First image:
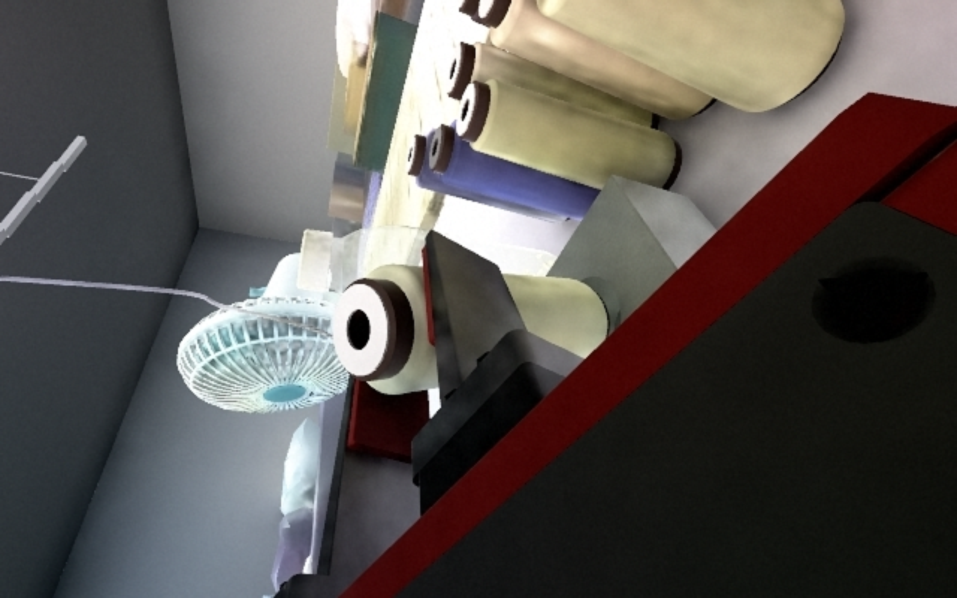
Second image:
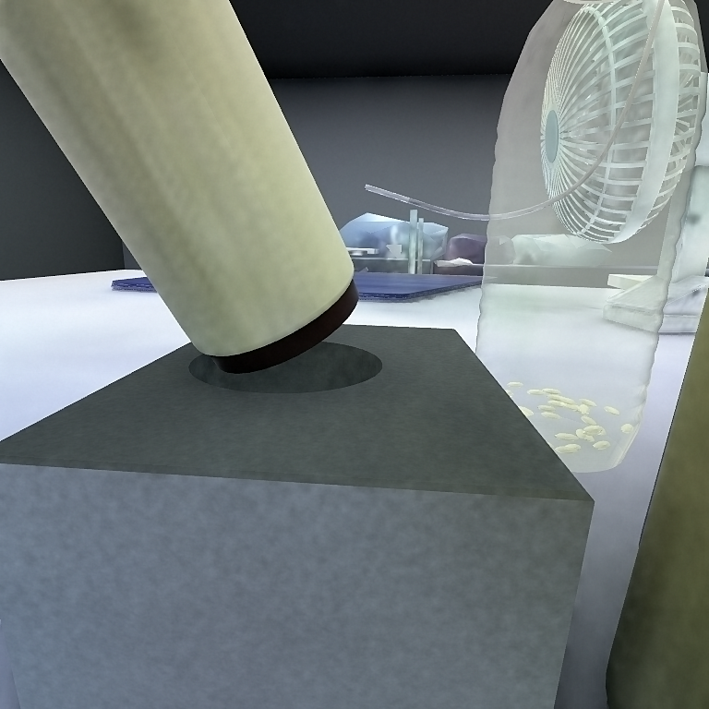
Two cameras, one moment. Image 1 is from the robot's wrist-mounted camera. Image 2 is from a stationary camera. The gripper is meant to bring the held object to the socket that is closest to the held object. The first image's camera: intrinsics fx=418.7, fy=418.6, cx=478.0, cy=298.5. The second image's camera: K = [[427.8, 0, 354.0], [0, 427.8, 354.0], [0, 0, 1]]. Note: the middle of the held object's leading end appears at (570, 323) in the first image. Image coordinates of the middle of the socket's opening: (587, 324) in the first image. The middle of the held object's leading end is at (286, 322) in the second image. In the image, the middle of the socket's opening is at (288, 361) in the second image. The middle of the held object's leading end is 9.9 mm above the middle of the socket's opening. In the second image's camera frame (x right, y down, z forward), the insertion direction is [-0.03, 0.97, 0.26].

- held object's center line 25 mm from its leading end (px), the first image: (544, 324)
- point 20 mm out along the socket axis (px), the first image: (552, 319)
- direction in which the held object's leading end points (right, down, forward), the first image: [0.63, 0.03, 0.77]
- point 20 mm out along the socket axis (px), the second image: (288, 281)
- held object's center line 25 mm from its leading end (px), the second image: (233, 229)
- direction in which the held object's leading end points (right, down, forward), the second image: [0.38, 0.78, 0.49]
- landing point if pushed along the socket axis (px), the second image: (286, 361)
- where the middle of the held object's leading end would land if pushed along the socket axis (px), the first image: (587, 325)
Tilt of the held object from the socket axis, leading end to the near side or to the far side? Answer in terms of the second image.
far side
